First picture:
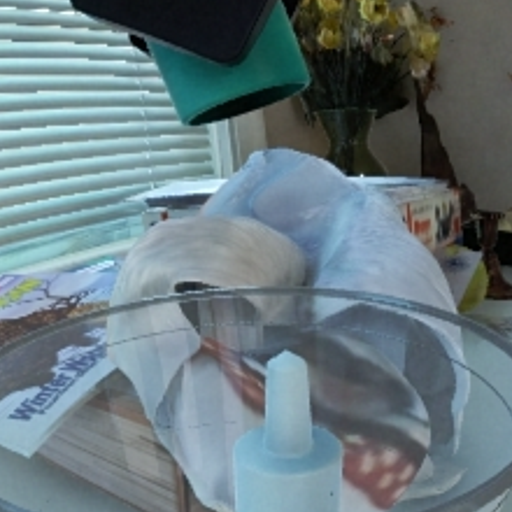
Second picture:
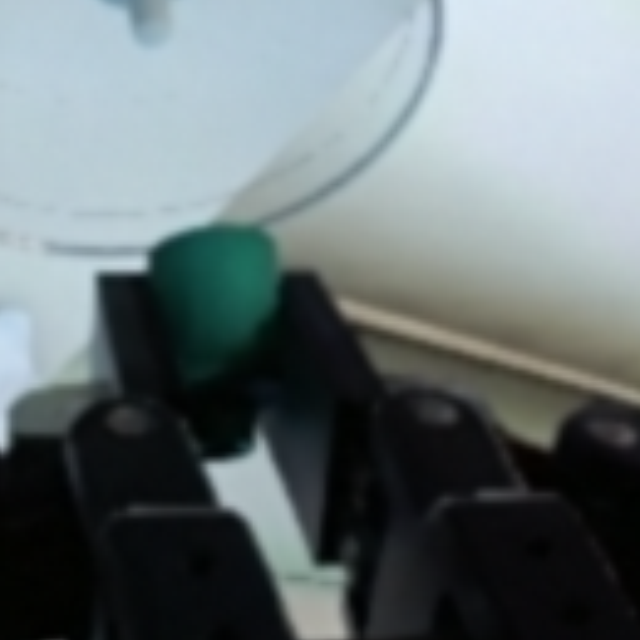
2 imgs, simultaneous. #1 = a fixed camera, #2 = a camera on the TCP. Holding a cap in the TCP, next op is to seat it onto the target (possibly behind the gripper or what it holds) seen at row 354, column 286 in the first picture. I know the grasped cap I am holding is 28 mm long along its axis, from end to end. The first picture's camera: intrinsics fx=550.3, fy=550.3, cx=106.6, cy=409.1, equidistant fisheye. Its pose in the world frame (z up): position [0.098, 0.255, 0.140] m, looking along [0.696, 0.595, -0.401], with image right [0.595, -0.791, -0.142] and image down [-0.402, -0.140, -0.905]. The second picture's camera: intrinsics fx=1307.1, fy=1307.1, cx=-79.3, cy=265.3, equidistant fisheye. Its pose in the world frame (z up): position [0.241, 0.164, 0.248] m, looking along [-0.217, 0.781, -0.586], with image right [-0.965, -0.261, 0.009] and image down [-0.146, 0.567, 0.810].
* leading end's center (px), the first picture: (247, 106)
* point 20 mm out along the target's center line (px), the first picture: (279, 219)
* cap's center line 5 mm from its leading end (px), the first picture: (234, 72)
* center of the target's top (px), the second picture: (154, 41)
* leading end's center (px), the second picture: (210, 248)
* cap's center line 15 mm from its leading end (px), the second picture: (214, 357)
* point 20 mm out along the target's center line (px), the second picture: (172, 144)
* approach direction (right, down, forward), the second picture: [-0.01, -0.81, 0.59]
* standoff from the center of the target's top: 35.9 mm
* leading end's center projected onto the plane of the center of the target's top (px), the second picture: (174, 52)
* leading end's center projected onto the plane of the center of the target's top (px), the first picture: (268, 361)

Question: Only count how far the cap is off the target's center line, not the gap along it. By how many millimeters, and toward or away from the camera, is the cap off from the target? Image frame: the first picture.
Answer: 3.1 mm toward the camera.

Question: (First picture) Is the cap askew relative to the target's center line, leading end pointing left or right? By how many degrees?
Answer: right, 12.7°

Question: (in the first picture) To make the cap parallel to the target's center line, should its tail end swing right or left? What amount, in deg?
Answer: right, 12.7°

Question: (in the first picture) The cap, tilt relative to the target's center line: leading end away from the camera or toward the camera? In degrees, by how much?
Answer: toward, 4.8°

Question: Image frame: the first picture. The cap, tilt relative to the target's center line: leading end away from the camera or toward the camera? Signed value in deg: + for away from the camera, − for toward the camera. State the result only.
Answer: -4.8

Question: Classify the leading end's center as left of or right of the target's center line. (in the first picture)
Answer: left

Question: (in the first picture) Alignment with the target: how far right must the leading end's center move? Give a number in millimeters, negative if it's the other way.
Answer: +2.7
